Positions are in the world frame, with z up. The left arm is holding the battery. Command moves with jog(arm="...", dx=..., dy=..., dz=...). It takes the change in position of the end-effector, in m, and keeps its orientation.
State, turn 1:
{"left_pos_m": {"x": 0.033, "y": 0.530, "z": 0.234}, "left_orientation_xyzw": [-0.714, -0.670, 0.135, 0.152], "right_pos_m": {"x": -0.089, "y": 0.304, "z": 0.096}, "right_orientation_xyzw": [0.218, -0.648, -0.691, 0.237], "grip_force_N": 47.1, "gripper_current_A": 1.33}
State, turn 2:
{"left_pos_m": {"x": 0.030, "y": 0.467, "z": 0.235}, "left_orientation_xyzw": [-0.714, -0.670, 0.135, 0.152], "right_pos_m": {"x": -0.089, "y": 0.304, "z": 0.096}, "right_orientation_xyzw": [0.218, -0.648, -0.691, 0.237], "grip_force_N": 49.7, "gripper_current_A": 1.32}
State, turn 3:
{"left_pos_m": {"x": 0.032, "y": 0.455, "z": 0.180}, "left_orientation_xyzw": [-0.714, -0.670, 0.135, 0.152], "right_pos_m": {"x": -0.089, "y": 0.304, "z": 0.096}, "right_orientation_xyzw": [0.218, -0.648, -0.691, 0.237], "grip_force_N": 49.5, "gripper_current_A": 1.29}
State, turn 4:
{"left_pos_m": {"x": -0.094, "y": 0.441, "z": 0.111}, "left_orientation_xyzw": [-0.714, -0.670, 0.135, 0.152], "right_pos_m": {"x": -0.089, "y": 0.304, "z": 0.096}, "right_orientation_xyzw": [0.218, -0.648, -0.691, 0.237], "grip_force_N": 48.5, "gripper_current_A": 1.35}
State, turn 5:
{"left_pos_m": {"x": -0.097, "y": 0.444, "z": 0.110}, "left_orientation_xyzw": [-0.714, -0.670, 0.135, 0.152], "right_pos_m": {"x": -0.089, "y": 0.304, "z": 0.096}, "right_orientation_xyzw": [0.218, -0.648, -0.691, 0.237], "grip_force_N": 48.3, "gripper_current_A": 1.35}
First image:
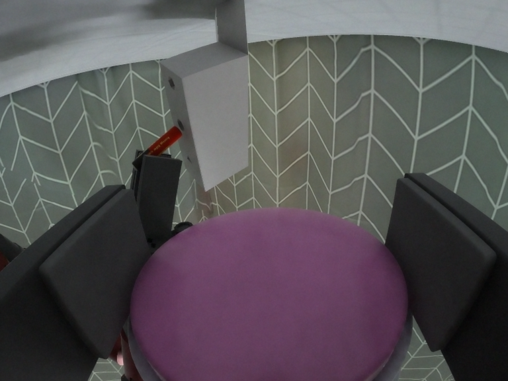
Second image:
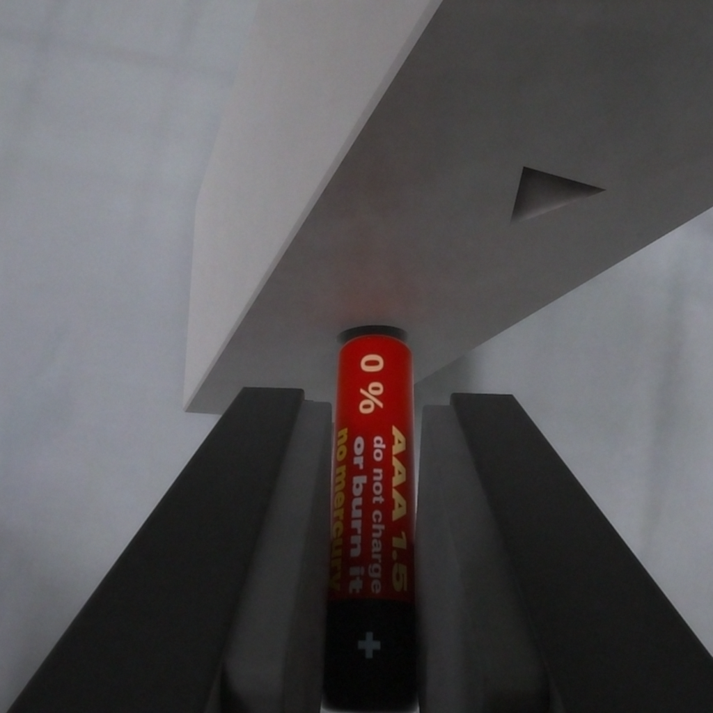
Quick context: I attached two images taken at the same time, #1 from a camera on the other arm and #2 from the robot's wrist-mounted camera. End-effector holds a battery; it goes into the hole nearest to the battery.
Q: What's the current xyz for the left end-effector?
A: {"x": -0.097, "y": 0.444, "z": 0.110}

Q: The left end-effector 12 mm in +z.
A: jog(arm="left", dx=0.000, dy=0.000, dz=0.012)

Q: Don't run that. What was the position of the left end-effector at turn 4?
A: {"x": -0.094, "y": 0.441, "z": 0.111}
